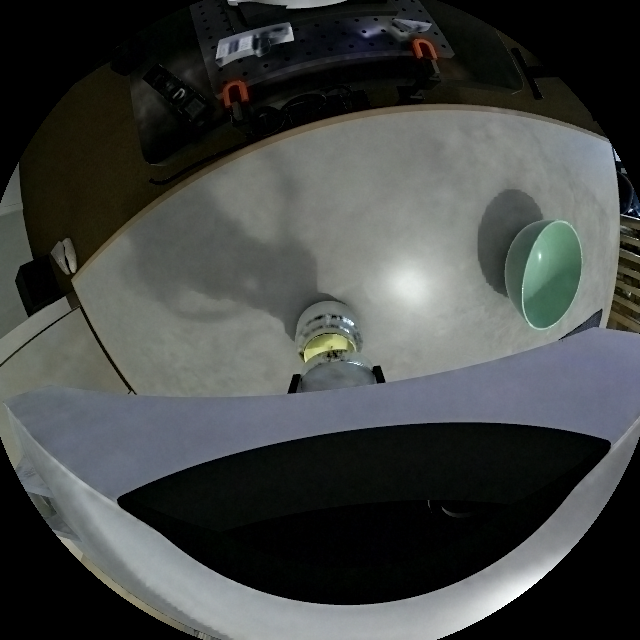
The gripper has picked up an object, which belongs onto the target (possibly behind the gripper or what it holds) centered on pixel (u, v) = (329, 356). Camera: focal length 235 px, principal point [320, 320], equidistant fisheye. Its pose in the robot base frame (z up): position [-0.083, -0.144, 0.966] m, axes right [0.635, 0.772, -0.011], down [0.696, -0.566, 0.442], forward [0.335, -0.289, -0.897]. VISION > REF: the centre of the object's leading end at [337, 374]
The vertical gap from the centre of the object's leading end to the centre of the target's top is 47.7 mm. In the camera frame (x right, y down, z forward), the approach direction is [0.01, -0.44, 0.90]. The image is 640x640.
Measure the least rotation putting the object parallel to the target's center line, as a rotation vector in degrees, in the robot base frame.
[-7, -9, 0]
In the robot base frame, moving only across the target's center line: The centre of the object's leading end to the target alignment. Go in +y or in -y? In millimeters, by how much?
-y, 13.0 mm
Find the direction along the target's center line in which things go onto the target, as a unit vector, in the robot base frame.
[0.00, 0.00, -1.00]
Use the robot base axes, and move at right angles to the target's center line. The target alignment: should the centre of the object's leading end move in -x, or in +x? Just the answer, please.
+x
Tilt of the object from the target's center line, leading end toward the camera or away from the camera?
toward
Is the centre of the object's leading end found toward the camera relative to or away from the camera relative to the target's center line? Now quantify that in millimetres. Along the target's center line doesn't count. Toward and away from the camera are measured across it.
toward, 13.5 mm
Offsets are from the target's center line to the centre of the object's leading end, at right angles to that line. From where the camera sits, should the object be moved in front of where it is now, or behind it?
behind
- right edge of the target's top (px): [356, 354]
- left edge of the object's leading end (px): [301, 376]
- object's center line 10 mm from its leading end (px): [338, 383]
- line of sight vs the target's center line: 35.2 degrees
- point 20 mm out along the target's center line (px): [330, 367]
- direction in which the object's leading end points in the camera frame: [0.01, -0.61, 0.79]
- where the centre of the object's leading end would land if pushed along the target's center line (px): [335, 345]
